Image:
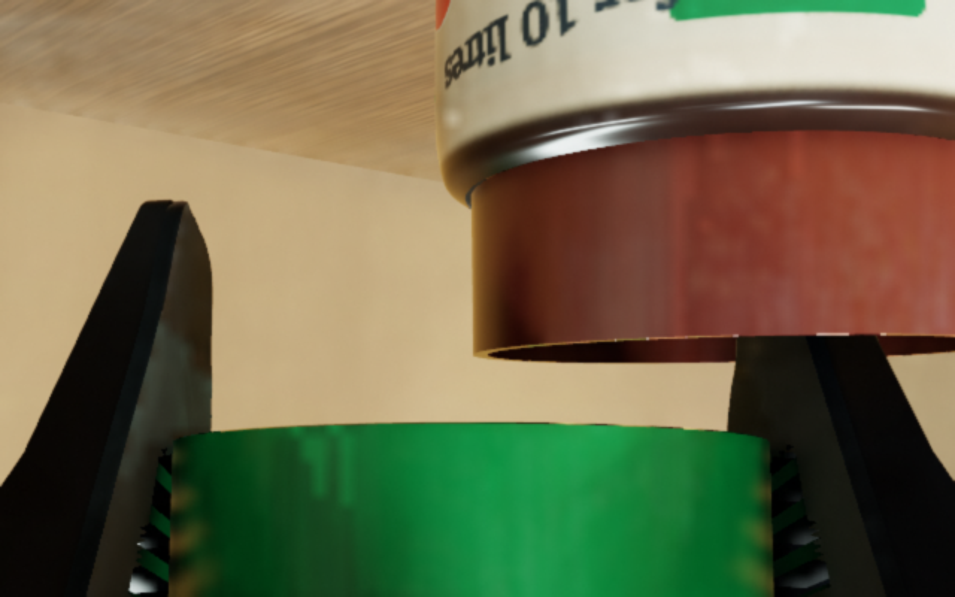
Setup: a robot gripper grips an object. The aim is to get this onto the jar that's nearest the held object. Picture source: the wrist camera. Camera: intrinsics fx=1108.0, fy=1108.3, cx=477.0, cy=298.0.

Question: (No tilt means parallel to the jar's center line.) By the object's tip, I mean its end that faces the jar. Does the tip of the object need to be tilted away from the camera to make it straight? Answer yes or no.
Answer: no
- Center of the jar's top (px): (731, 352)
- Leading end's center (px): (471, 445)
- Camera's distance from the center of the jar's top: 13.0 cm
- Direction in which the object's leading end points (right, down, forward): [0.00, -0.98, 0.19]
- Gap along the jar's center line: 10.3 mm
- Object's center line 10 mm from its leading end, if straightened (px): (472, 532)
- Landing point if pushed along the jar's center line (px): (470, 356)
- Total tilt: 5 deg
